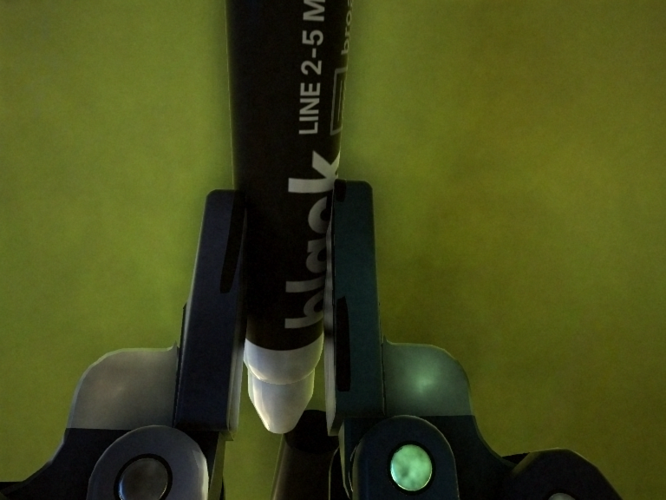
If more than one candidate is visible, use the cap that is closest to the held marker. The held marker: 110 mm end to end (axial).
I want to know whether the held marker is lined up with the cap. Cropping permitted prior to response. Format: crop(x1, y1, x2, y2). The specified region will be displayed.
crop(150, 220, 430, 500)
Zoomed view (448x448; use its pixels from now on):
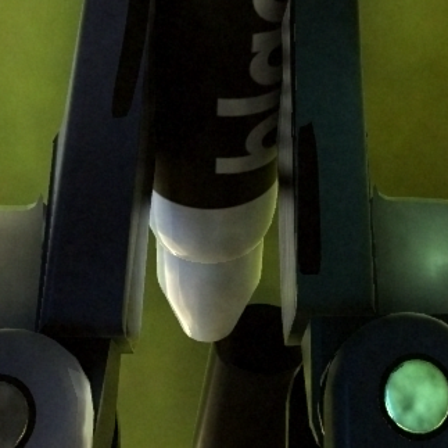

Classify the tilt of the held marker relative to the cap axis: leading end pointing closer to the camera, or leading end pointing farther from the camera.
Farther

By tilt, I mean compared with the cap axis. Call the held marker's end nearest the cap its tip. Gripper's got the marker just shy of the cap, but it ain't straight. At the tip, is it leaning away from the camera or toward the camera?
Away
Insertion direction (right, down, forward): [-0.11, 0.93, 0.35]
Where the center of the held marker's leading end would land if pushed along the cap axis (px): x=206, y=346
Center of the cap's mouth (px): x=263, y=338
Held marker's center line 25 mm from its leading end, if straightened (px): x=222, y=170
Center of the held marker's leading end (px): x=208, y=319
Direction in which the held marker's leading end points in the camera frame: [-0.07, 0.87, 0.48]
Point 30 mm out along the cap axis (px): x=284, y=167
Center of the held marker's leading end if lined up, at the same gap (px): x=266, y=311
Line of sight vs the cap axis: 47°

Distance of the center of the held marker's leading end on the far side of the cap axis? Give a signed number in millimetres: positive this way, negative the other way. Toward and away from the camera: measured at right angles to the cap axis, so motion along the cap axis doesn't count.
-2.8

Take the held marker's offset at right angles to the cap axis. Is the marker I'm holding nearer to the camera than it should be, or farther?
It's nearer than it should be.
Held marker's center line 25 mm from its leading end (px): x=211, y=185
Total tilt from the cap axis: 8°
